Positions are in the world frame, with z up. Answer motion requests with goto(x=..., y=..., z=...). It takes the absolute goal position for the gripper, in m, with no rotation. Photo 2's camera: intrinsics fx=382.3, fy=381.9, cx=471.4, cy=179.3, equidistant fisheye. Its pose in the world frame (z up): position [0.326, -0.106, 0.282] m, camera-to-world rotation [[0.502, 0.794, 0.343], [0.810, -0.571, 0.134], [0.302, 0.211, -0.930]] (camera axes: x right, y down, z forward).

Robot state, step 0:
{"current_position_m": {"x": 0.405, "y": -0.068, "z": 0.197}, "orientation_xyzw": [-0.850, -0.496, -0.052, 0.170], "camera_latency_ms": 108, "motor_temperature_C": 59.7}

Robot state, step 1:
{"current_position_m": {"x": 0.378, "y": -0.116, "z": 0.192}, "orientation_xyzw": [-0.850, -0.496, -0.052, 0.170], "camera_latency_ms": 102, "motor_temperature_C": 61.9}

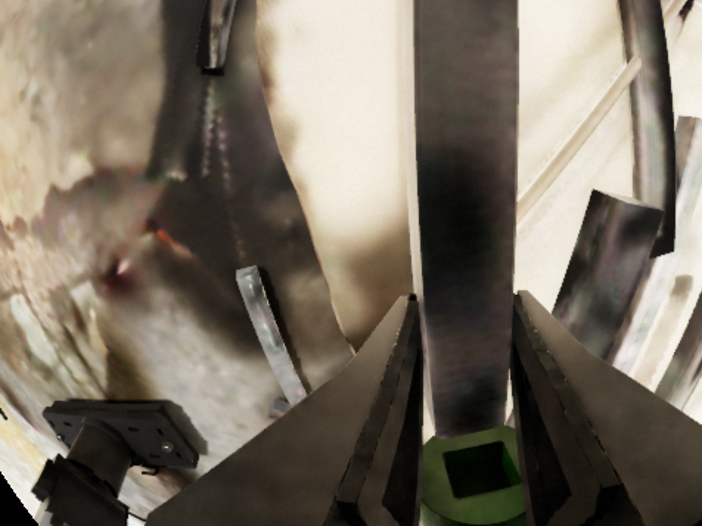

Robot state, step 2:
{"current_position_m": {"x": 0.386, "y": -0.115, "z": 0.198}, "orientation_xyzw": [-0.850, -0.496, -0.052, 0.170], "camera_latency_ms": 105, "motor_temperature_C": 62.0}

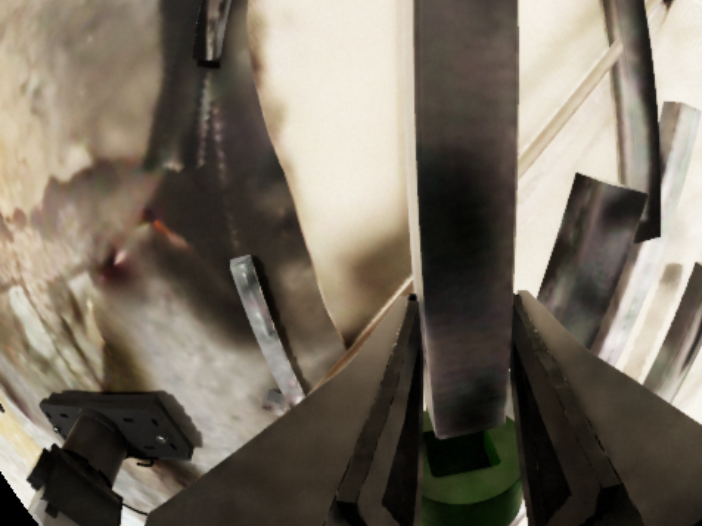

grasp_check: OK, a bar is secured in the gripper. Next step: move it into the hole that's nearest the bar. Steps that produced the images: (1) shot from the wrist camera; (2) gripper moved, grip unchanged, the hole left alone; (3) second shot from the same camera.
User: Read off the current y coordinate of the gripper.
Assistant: -0.115
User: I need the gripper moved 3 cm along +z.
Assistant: goto(x=0.386, y=-0.115, z=0.228)
